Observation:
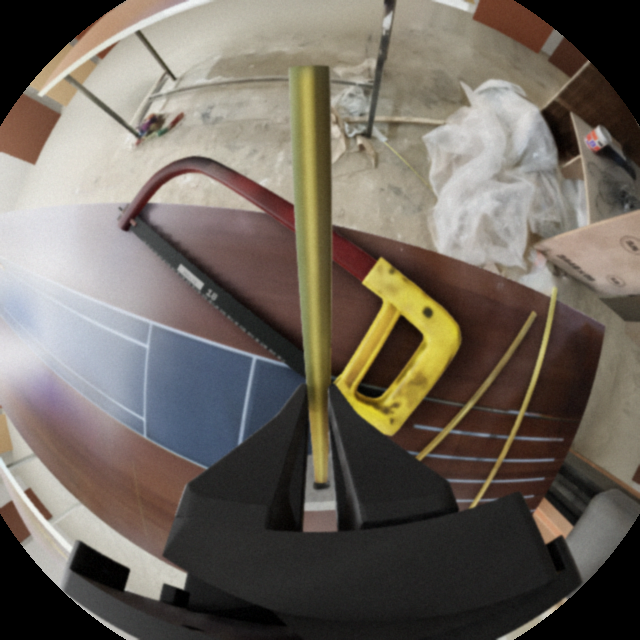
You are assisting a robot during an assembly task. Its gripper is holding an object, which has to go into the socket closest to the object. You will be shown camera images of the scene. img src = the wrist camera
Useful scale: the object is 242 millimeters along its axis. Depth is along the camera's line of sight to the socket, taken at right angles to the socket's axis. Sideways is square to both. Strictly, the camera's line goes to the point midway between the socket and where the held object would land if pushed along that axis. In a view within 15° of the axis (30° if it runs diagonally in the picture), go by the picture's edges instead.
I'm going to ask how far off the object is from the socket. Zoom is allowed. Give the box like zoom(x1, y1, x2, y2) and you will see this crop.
zoom(270, 430, 370, 530)
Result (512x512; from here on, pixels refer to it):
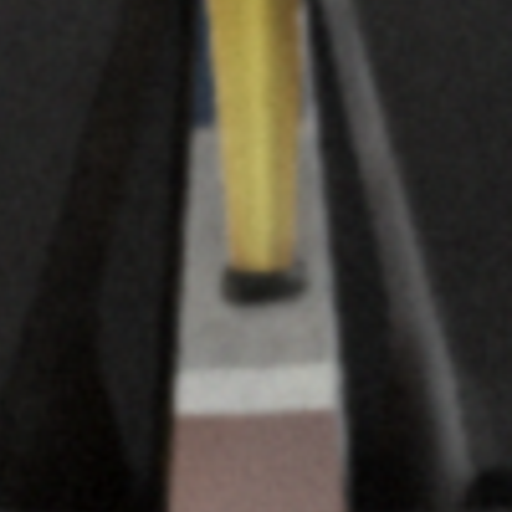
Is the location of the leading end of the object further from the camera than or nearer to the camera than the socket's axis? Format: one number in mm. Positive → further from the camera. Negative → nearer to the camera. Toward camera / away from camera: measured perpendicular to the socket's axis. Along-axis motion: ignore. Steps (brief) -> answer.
Leading end at (262, 257), socket at (265, 279)
Gap along the axis ≈ 13.6 mm
Pushed straight in, it lands at (279, 293)
Its miss has a component of 18.8 px nearer to the camera
Scale that way ≈ 4.78 px/mm
Offset = 18.8 / 4.78 = 3.9 mm
Answer: -3.9
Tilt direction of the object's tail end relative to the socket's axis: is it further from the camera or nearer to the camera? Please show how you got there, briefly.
Leading end at (262, 257)
50 mm back along its center line: (257, 145)
If it were straight, that would be at (179, 88)
The difference has a component of 74.3 px nearer to the camera
At about 5.7 px/mm, that's 74.3 / 5.7 = 13.0 mm
Its tail end leans asin(13.0 / 50) = 15° that way, so its leading end points further from the camera
Answer: nearer
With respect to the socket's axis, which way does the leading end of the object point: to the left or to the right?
left
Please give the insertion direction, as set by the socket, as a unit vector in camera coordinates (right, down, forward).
[0.23, 0.88, 0.41]
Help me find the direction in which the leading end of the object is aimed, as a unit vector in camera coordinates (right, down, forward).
[0.01, 0.80, 0.59]
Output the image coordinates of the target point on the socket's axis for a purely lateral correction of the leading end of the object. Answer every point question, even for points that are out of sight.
(246, 243)
